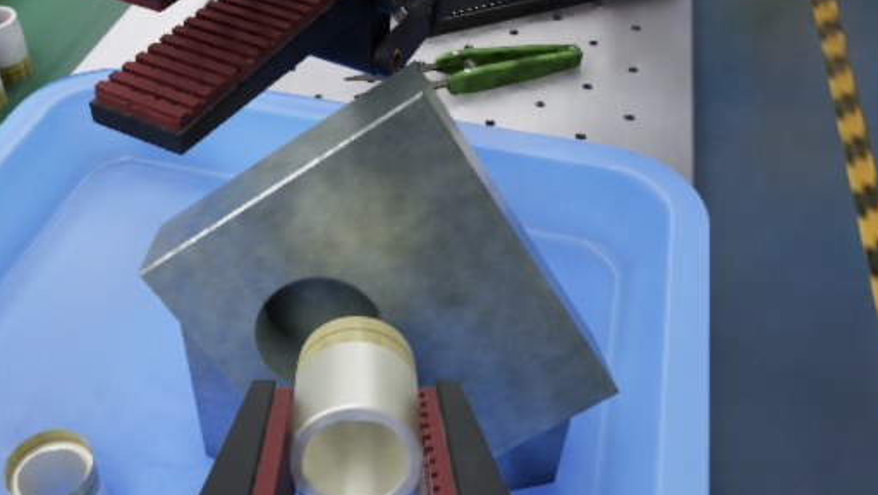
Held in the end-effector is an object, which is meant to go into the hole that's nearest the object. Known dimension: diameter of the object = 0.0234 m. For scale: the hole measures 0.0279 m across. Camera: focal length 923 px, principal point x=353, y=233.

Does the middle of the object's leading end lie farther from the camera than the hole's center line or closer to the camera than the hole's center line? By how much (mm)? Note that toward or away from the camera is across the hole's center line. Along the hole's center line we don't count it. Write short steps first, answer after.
Leading end at x=356, y=366, hole at x=319, y=335
Gap along the axis ≈ 15.9 mm
Pushed straight in, it lands at x=356, y=326
Its miss has a component of 9.3 px closer to the camera
Scale that way ≈ 4.05 px/mm
Offset = 9.3 / 4.05 = 2.3 mm
Answer: 2.3 mm closer
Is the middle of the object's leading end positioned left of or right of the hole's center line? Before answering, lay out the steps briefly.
Leading end at x=356, y=366, hole at x=319, y=335
Gap along the axis ≈ 15.9 mm
Pushed straight in, it lands at x=356, y=326
Its miss has a component of 36.4 px right
Scale that way ≈ 4.64 px/mm
Offset = 36.4 / 4.64 = 7.8 mm
Answer: right
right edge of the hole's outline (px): x=384, y=337
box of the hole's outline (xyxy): [254, 277, 384, 389]
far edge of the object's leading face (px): x=354, y=415
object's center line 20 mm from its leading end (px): x=356, y=427
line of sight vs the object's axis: 33°
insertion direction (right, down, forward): [0.00, -0.41, 0.91]
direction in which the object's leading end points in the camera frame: [0.01, -0.41, 0.91]
